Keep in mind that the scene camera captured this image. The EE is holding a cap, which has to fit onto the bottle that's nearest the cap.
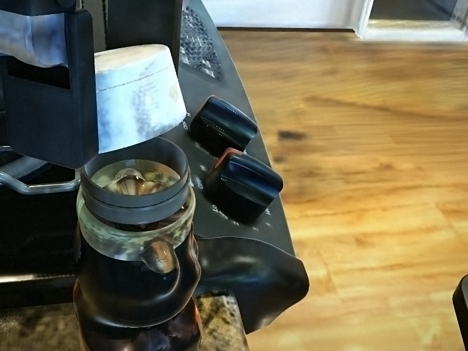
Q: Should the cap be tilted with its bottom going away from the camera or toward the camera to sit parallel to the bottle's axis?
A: away
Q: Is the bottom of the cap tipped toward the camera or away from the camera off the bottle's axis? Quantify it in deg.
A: 19° toward
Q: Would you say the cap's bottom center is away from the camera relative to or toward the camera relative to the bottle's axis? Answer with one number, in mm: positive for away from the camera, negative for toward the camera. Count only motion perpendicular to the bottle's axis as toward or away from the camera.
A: -10
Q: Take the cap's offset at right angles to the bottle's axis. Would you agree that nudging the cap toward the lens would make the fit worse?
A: Yes
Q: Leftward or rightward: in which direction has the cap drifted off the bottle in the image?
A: Leftward
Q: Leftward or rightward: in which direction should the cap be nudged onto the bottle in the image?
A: Rightward
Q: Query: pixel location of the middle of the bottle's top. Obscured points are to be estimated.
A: [136, 162]
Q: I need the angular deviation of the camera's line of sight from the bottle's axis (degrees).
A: 53
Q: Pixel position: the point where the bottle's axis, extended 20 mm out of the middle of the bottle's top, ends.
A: [135, 108]
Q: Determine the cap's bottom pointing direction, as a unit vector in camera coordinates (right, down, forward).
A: [0.19, 0.91, 0.37]
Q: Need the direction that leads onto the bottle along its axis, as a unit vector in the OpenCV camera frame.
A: [-0.10, 0.78, 0.62]
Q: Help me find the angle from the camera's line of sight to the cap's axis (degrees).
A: 76
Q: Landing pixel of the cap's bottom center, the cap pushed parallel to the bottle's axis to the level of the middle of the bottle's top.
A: [117, 182]
